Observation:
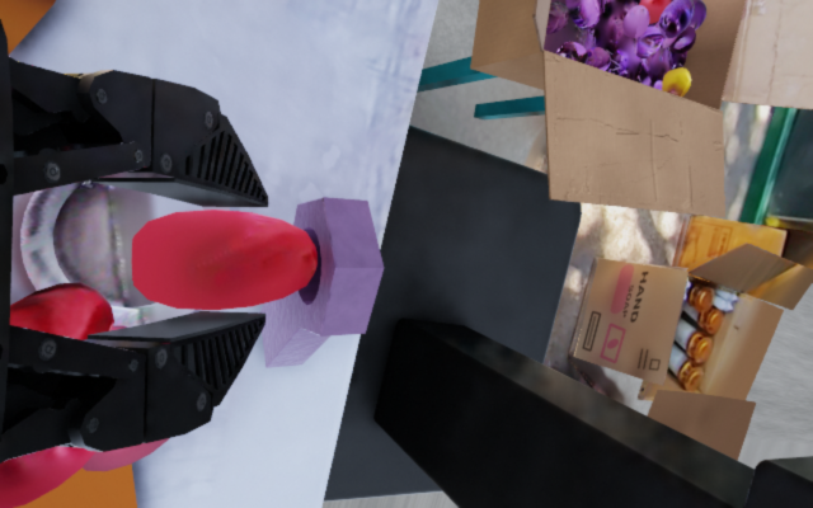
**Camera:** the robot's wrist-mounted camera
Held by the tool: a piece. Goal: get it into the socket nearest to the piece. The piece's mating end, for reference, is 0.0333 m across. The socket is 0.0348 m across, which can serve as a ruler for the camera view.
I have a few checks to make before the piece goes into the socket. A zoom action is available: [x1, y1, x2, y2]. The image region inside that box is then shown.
[70, 70, 410, 410]
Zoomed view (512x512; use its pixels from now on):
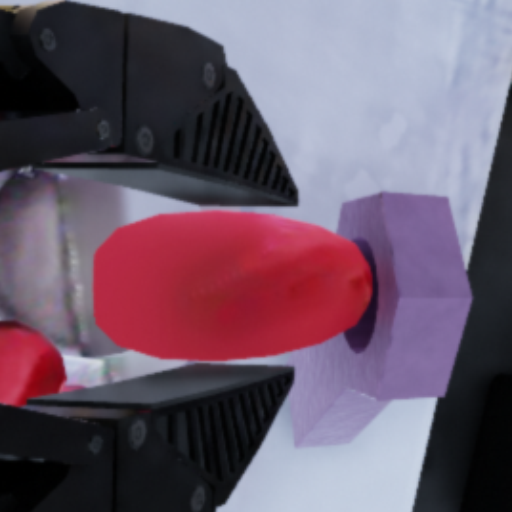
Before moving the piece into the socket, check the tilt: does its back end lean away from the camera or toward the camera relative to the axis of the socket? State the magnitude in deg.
away, 5.6 degrees
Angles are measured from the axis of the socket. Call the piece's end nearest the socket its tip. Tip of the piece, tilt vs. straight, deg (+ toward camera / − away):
5.6°
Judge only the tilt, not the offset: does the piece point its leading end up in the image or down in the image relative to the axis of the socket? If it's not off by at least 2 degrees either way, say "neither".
neither
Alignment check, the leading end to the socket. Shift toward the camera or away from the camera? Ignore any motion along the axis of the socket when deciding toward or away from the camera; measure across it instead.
away
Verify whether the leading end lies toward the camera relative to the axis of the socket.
yes
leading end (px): (369, 284)
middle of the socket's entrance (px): (357, 294)
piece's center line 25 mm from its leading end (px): (276, 285)
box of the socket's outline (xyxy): [339, 235, 378, 353]
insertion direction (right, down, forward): [0.87, 0.02, 0.50]
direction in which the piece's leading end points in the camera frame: [0.91, 0.00, 0.41]
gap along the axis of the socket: 1.6 mm
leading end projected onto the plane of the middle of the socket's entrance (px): (374, 284)
